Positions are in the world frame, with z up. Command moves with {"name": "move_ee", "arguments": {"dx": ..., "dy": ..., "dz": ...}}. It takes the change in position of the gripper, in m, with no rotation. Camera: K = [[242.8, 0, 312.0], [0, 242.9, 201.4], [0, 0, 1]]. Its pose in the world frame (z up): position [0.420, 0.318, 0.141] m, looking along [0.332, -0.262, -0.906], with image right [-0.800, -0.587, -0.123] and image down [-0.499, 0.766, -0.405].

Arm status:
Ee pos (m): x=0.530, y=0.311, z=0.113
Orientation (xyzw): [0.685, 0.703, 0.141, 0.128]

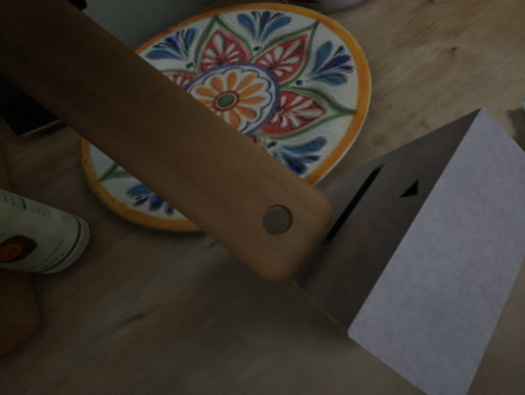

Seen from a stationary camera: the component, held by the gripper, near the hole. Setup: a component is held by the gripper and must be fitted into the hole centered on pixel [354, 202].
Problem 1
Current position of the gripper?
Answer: x=0.530, y=0.311, z=0.113
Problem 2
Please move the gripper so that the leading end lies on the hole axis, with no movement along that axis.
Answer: {"name": "move_ee", "arguments": {"dx": 0.000, "dy": -0.020, "dz": -0.001}}
